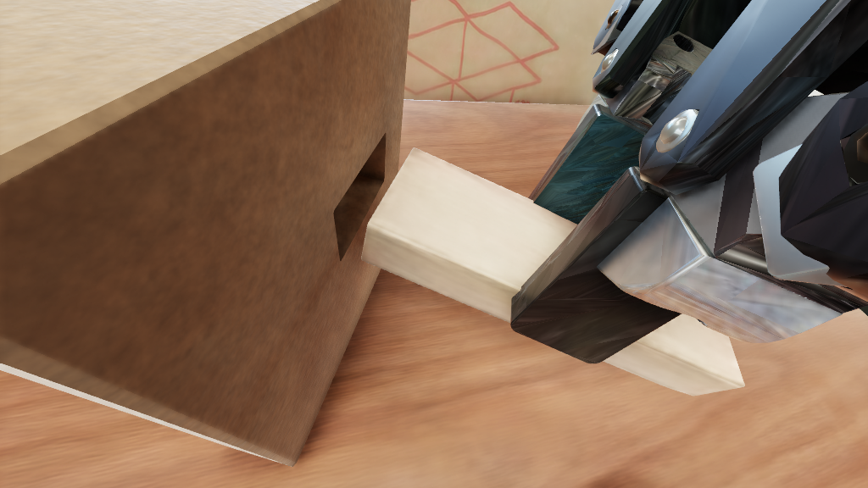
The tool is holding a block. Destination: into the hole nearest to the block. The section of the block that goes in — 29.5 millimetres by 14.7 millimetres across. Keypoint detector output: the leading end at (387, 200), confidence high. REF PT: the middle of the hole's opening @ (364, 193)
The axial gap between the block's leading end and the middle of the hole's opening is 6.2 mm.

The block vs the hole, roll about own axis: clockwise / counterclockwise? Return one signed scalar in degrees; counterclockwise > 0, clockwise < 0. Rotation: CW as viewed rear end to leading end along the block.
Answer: +2
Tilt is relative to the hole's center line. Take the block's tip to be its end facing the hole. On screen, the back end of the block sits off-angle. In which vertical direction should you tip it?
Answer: Up
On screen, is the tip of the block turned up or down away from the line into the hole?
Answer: up
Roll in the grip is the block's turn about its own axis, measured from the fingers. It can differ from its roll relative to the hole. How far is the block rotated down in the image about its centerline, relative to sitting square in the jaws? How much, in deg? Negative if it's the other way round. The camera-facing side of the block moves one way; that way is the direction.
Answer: +10
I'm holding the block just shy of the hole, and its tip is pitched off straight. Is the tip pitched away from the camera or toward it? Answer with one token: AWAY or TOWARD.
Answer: TOWARD
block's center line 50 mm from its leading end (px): (565, 276)
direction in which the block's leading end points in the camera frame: [-0.92, -0.39, -0.06]
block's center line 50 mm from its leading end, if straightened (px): (582, 254)
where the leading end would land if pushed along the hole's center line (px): (363, 194)
